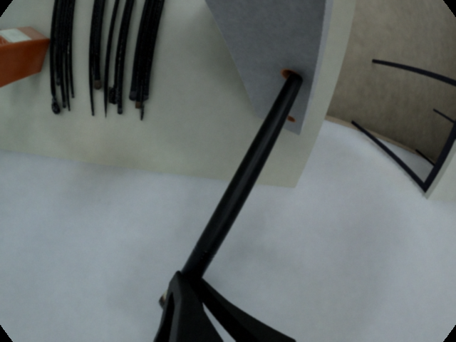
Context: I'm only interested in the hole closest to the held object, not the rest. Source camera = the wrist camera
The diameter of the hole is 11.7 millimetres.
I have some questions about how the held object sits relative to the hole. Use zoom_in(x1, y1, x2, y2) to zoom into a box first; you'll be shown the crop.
zoom_in(240, 40, 340, 140)
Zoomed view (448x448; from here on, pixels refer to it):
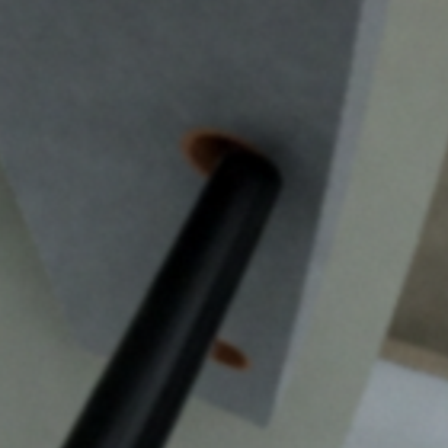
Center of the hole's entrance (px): (228,162)

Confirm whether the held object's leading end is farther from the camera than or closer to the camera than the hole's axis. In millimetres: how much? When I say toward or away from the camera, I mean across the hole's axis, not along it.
3.5 mm closer

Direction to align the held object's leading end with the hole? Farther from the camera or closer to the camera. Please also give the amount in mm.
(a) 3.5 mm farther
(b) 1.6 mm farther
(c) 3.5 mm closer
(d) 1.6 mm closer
a
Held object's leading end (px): (253,167)
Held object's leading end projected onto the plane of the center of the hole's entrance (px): (256,161)
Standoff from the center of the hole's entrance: 1.0 mm
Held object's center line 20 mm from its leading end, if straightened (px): (197,286)
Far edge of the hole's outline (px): (220,181)
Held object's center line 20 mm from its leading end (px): (195,286)
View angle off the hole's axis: 58°
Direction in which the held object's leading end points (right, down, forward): [0.47, -0.88, -0.05]
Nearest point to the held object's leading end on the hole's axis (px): (226,168)
